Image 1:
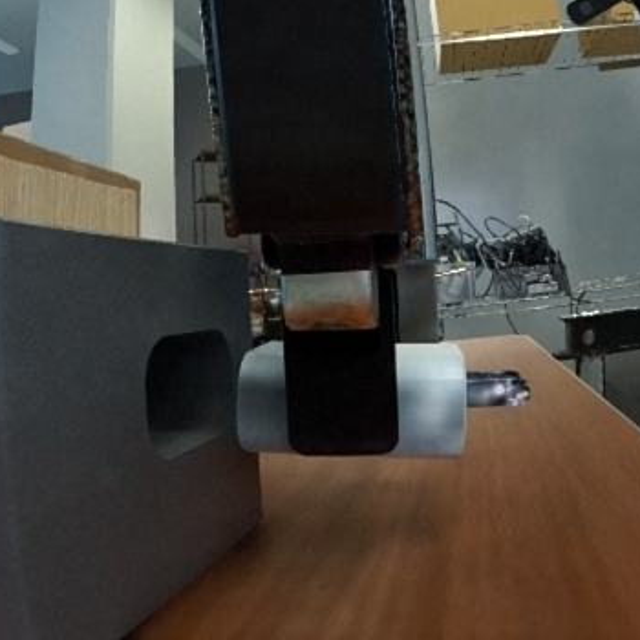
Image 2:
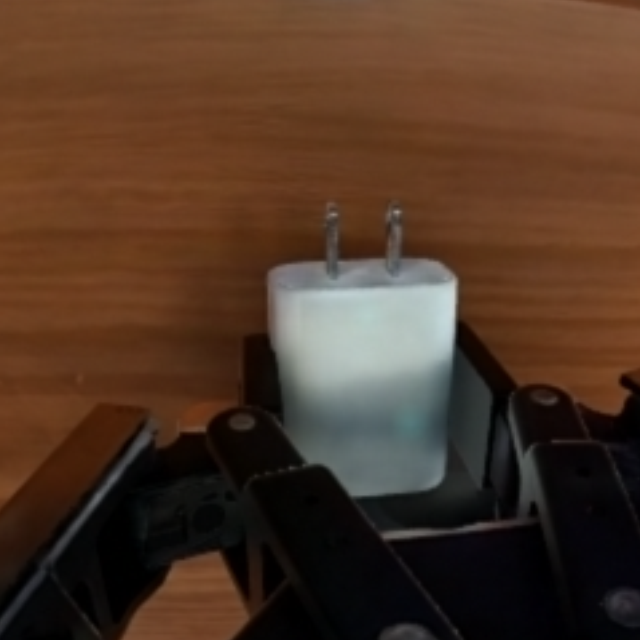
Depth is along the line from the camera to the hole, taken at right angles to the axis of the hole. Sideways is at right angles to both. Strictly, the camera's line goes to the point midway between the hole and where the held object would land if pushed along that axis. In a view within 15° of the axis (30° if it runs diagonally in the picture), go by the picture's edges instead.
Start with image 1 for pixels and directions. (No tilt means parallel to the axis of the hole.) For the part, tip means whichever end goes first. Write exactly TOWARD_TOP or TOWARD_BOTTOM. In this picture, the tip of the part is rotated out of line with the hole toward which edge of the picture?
TOWARD_TOP

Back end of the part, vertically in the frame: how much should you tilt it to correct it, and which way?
3.0°, up

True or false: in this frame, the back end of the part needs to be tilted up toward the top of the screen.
True

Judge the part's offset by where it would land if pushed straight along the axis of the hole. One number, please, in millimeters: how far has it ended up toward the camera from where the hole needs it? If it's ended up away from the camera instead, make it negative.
-24.7 mm

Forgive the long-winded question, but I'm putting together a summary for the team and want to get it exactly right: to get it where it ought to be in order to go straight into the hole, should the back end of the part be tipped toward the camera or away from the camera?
Toward

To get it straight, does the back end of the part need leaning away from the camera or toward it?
Toward the camera

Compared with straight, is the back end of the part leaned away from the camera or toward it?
Away from the camera
